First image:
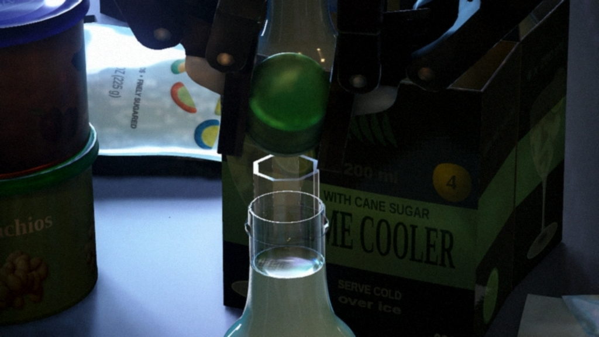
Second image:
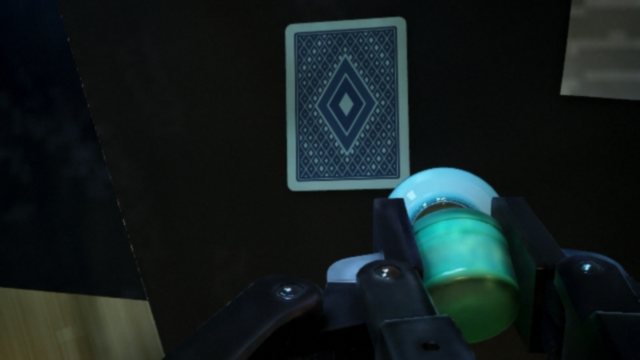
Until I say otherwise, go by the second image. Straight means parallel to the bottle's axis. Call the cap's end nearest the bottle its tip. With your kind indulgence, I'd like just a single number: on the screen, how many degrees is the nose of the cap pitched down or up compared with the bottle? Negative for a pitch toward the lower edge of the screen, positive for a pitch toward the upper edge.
+42°
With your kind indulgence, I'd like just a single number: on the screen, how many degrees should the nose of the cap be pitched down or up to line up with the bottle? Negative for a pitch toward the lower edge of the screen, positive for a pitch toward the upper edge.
-42°
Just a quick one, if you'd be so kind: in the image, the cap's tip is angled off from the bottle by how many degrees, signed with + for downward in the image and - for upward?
-42°
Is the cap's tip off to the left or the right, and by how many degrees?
The left, 7°
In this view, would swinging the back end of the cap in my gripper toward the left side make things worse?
No
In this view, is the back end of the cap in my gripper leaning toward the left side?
No
